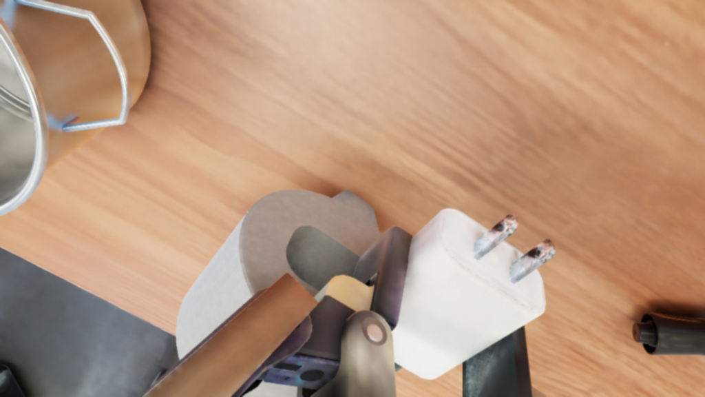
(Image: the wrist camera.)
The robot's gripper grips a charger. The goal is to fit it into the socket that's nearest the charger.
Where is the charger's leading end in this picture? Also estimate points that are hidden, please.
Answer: [397, 332]
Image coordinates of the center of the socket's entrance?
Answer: [339, 271]
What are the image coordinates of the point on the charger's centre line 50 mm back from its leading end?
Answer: [501, 253]
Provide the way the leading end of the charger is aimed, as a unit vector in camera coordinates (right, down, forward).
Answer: [-0.52, 0.60, 0.61]
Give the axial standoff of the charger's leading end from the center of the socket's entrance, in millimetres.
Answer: 2.4 mm
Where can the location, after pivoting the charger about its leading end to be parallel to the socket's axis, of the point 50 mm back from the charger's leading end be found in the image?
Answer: [506, 247]
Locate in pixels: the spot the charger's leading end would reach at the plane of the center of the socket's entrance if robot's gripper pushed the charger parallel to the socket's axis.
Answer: [392, 335]
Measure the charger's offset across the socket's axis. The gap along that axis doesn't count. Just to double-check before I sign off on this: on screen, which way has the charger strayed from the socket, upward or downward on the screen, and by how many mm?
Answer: Downward, 28.3 mm
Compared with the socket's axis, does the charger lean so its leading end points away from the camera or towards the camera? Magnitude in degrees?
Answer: Away, 6 degrees
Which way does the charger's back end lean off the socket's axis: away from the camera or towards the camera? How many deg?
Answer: Towards, 6 degrees
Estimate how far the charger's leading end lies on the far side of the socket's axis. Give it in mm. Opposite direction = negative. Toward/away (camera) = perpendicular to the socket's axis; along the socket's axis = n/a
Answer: 0.3
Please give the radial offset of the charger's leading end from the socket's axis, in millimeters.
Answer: 28.3 mm
